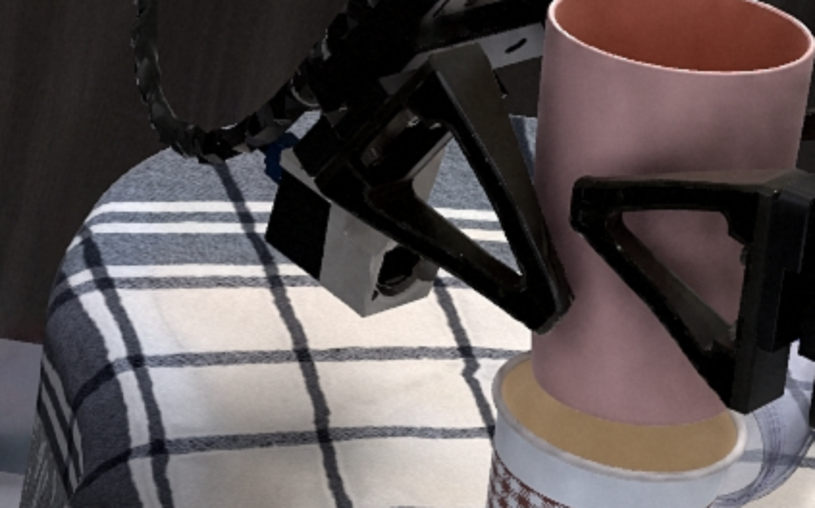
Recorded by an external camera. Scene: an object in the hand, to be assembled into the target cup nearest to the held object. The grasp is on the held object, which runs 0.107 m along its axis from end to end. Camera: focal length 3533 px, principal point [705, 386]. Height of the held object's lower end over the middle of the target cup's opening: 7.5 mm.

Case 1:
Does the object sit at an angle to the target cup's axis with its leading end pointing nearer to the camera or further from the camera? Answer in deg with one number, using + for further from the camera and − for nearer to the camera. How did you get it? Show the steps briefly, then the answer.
Leading end at [634, 383]
50 mm back along its center line: [656, 219]
If it were straight, that would be at [674, 227]
The difference has a component of 3.8 px further from the camera
At about 1.53 px/mm, that's 3.8 / 1.53 = 2.5 mm
Its tail end leans asin(2.5 / 50) = 3° that way, so its leading end points nearer to the camera
=> -3

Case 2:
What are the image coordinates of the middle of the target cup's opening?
[620, 407]

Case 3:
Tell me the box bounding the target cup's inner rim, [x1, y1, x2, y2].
[501, 346, 736, 471]

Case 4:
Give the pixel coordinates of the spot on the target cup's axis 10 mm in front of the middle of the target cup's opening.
[628, 376]

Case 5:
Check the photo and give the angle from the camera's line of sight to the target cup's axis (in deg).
62°

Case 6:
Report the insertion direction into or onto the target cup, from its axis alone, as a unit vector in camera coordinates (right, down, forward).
[-0.22, 0.86, 0.46]

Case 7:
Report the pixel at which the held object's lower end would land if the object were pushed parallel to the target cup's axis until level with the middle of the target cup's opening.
[629, 406]
